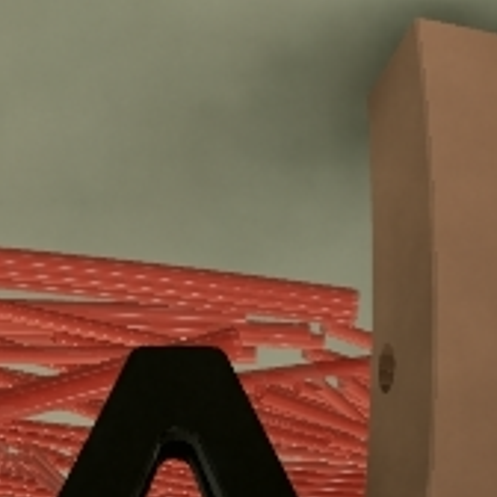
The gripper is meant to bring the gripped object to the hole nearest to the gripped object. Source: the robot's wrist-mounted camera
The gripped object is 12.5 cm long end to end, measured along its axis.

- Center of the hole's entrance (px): (386, 368)
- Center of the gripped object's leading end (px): (237, 342)
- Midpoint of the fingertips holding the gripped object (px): (177, 356)
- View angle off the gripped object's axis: 75.5°
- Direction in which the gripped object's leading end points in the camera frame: [0.96, -0.26, 0.13]

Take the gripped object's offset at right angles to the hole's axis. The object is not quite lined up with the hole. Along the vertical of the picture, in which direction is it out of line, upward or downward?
Upward

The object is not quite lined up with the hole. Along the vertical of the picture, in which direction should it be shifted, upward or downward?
Downward

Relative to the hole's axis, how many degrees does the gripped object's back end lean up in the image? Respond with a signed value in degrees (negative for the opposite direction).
-18.7

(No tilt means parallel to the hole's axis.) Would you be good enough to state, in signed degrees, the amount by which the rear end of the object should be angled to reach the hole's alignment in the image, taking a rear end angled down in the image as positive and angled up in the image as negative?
-18.7°

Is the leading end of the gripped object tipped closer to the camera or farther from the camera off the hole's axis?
Farther

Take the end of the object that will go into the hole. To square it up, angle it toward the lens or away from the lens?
Toward the lens
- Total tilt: 20.5°
